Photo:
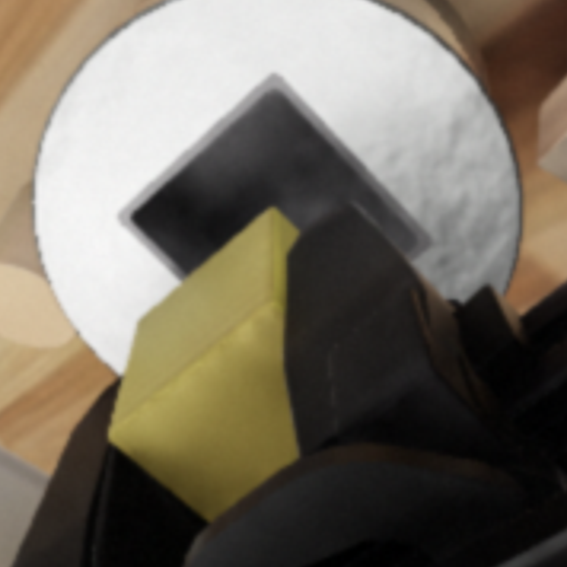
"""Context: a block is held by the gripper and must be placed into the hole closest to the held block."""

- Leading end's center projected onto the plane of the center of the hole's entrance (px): [274, 306]

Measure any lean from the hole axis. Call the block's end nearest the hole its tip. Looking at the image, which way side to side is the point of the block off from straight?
Left
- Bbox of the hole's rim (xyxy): [126, 84, 421, 358]

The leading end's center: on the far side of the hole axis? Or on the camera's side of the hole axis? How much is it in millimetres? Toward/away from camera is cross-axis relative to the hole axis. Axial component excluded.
Far side, 12.8 mm

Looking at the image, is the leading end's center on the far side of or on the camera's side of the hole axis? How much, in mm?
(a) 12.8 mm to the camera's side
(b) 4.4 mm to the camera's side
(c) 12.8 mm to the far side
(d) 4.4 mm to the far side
c
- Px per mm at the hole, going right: 6.7
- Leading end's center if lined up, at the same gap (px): [271, 247]

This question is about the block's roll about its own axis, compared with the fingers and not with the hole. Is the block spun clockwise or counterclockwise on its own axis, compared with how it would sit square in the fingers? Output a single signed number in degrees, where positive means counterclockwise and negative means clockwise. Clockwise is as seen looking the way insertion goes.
-1
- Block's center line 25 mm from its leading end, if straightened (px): [259, 426]
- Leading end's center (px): [271, 327]
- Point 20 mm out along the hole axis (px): [265, 289]
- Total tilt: 4 degrees
